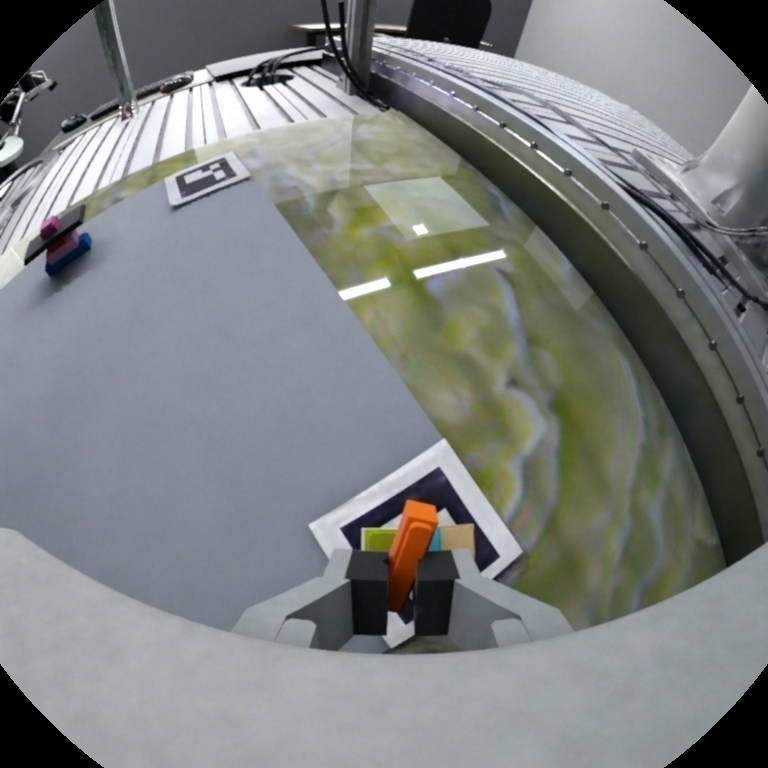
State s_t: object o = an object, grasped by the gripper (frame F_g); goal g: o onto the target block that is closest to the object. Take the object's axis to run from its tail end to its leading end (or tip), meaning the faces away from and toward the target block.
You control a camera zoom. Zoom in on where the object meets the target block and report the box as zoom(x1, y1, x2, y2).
zoom(330, 470, 500, 640)
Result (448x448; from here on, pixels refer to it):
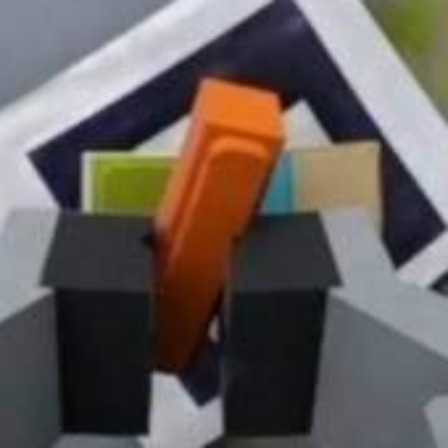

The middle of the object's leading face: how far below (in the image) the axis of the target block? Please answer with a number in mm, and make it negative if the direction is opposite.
-2

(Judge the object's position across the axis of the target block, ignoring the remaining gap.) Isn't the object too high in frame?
Yes

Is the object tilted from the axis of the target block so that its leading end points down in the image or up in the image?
Up

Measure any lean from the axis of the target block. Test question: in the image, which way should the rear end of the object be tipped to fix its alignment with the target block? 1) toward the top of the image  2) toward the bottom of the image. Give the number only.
1

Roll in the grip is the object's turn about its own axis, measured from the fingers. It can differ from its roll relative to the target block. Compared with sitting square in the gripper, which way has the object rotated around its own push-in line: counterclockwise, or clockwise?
It has rotated clockwise, by 15 degrees.

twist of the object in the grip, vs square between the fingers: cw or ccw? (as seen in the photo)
cw

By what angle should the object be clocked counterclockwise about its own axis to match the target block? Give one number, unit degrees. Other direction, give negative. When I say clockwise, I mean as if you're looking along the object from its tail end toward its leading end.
14

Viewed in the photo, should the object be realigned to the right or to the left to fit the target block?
Left

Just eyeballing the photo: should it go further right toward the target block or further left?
It should go further left.

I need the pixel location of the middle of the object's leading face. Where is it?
(196, 210)

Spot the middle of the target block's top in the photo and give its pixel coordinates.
(156, 217)

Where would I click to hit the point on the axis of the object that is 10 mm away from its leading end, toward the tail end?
(197, 265)

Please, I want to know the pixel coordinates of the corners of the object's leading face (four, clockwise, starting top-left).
(203, 77), (277, 94), (189, 322), (123, 308)

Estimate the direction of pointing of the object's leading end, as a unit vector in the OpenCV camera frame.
[0.04, -0.08, 1.00]

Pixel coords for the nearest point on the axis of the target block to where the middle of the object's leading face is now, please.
(175, 230)
